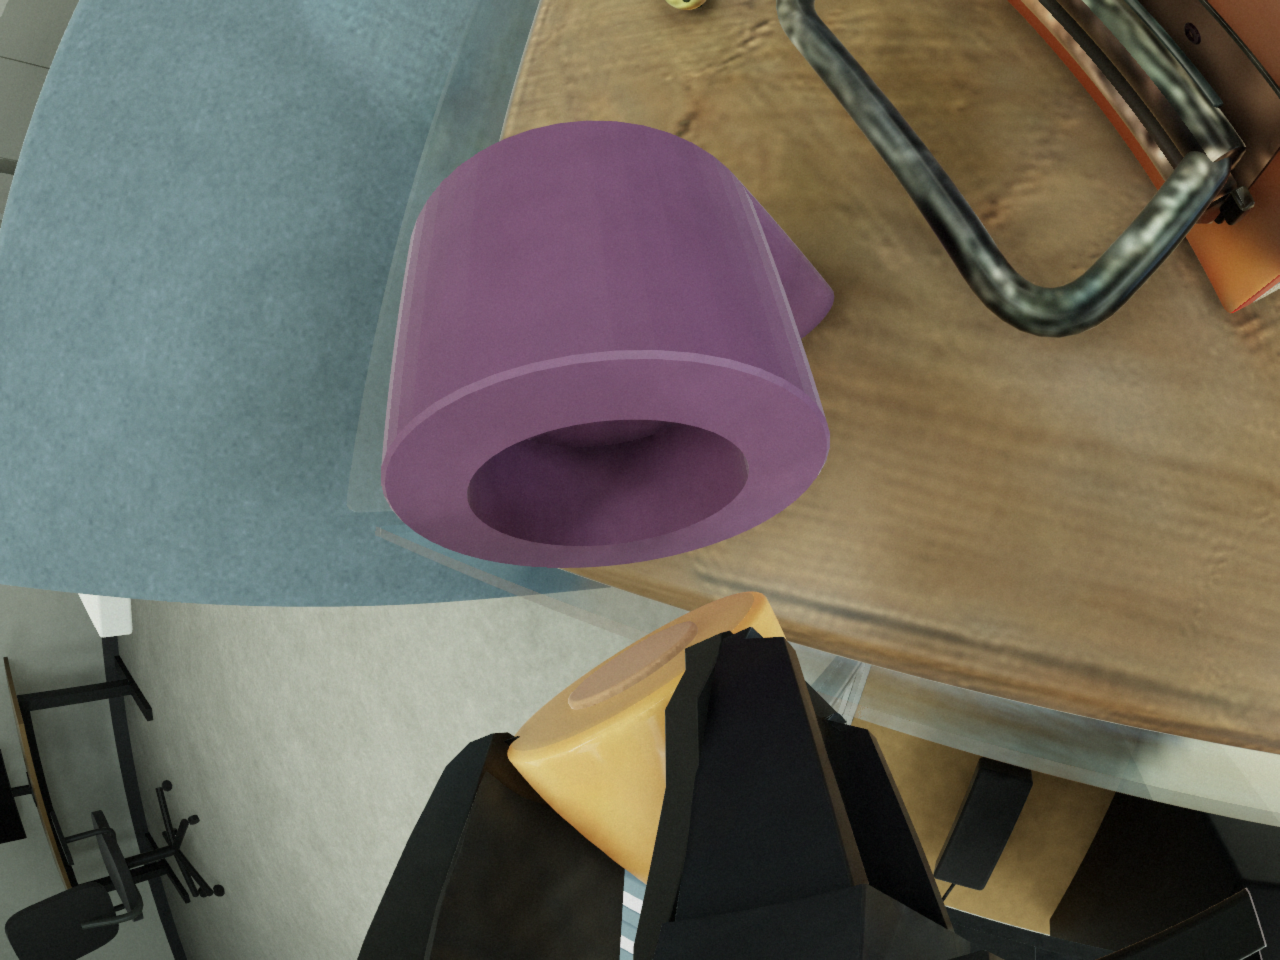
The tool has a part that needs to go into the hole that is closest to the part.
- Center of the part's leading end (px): [626, 661]
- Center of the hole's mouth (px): [609, 494]
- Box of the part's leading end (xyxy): [501, 581, 753, 746]
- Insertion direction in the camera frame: [-0.12, -0.89, 0.44]
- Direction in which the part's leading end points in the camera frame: [-0.53, -0.85, 0.06]
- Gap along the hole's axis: 22.3 mm
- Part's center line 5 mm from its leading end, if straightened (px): [630, 701]
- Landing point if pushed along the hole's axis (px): [607, 496]
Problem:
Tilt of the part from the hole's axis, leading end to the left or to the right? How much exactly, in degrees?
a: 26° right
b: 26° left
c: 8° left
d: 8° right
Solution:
b
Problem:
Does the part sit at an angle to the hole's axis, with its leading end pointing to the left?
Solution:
Yes
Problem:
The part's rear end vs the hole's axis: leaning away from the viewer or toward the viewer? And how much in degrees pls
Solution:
Away, 21°
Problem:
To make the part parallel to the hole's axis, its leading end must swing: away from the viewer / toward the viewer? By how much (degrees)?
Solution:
Away, 21°
